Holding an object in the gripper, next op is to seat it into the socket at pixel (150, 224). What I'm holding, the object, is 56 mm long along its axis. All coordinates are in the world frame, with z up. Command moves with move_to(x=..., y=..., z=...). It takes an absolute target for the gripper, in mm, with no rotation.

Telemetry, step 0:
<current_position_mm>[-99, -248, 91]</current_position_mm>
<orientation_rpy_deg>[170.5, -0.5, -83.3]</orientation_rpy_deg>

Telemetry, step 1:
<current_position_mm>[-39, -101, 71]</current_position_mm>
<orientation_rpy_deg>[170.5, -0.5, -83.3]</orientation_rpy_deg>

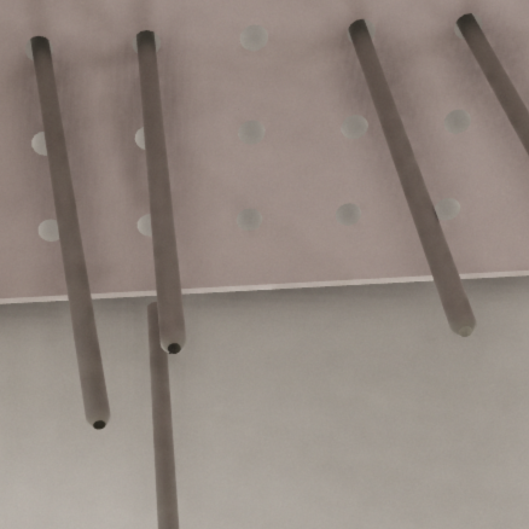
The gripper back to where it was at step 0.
move_to(x=-99, y=-248, z=91)
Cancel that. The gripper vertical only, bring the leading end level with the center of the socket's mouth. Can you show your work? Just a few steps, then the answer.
Now at [-39, -101, 71]
Move by [0, 0, -9]
x: -39 + 0 = -39
y: -101 + 0 = -101
z: 71 - 9 = 62
So: move_to(x=-39, y=-101, z=62)
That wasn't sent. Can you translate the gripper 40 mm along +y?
move_to(x=-39, y=-61, z=71)
